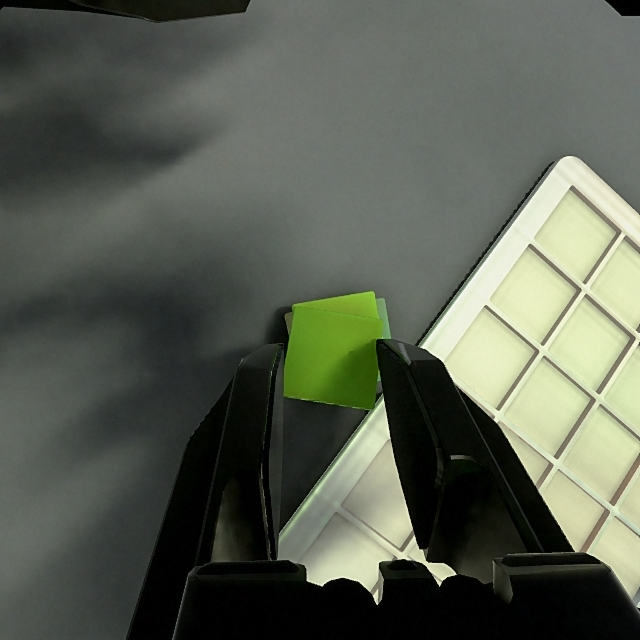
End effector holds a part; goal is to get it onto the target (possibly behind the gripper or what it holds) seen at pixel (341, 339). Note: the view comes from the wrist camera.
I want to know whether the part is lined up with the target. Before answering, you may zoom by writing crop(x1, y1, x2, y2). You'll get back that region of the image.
crop(170, 220, 440, 490)
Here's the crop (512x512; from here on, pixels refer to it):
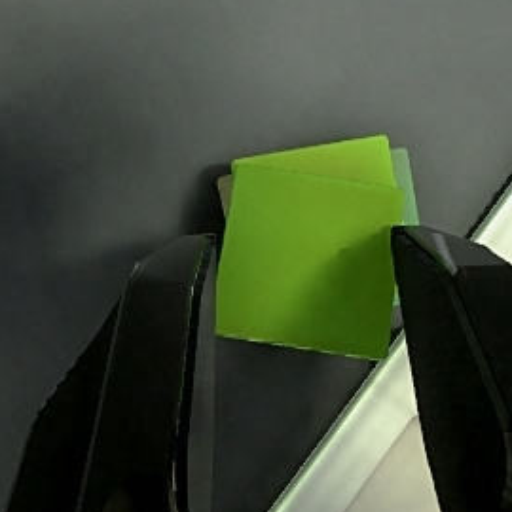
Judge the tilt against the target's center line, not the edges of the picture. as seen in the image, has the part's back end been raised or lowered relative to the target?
it's been raised.
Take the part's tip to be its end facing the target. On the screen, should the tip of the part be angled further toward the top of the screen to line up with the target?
Yes
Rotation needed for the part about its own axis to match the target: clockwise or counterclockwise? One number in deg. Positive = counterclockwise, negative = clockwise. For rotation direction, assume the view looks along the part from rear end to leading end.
21
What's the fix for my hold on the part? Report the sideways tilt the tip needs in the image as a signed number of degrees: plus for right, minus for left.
-6°
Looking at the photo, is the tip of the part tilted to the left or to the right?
To the right.
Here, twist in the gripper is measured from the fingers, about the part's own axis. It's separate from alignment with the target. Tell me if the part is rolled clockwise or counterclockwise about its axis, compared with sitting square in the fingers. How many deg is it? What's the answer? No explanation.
clockwise, 9°
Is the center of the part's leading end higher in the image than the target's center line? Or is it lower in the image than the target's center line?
lower
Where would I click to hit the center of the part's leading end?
(308, 261)
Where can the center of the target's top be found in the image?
(325, 226)
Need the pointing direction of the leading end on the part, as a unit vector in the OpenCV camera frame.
[-0.04, 0.32, 0.95]
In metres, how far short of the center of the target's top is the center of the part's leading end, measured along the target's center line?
Hard to tell when looking along the axis: probably 0.0010 to 0.0140 m. A look from the side would settle it.
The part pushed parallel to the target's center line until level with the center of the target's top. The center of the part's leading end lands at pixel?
(300, 259)
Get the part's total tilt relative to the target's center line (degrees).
17°
